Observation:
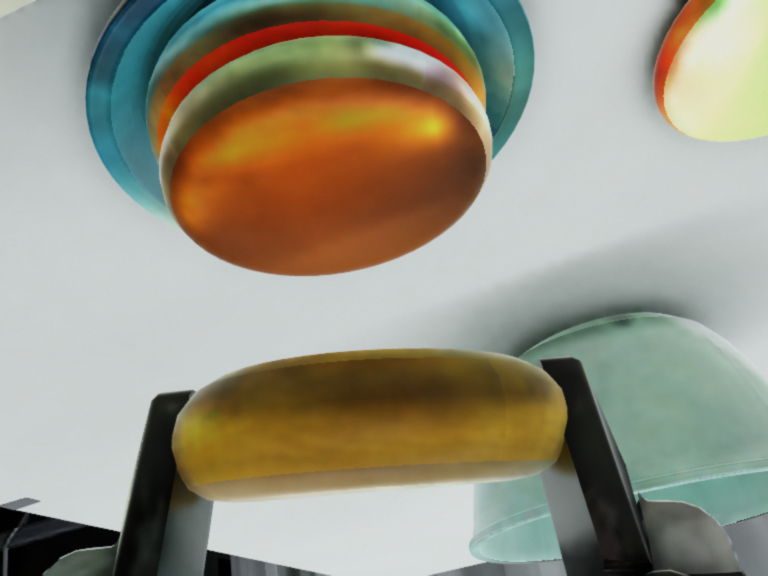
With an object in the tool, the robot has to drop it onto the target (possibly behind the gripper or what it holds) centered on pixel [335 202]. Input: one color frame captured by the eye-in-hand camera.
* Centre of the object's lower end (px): [368, 376]
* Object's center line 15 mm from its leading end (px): [375, 464]
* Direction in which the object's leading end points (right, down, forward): [-0.08, -0.95, 0.30]
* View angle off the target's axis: 51 degrees
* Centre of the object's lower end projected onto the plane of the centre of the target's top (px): [338, 197]
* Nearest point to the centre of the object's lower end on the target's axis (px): [364, 380]
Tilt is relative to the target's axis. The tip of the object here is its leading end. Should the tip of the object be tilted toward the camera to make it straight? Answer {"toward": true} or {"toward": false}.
{"toward": false}
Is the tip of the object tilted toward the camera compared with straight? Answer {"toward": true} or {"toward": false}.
{"toward": true}
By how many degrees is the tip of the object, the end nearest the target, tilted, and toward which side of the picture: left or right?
6° to the right
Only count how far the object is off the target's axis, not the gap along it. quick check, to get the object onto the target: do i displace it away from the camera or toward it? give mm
away from the camera, 1.6 mm
